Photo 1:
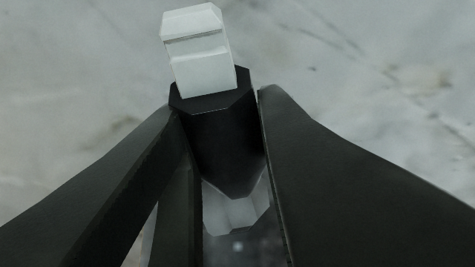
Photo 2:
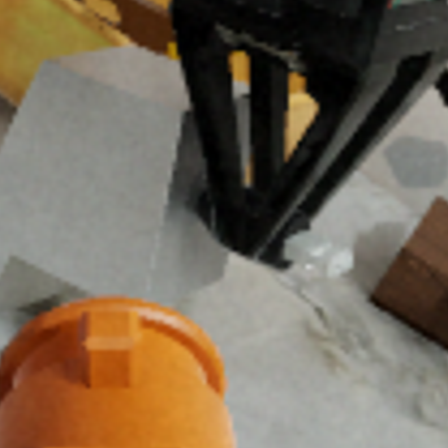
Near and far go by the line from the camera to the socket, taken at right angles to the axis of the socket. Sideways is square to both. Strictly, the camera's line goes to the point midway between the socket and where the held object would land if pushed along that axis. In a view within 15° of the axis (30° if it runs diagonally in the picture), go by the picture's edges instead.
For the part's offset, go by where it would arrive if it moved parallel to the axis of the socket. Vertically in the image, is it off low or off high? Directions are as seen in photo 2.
Low
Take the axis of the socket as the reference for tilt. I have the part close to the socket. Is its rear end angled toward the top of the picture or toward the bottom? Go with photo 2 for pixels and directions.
Bottom
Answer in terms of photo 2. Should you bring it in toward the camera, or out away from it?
Out away from it
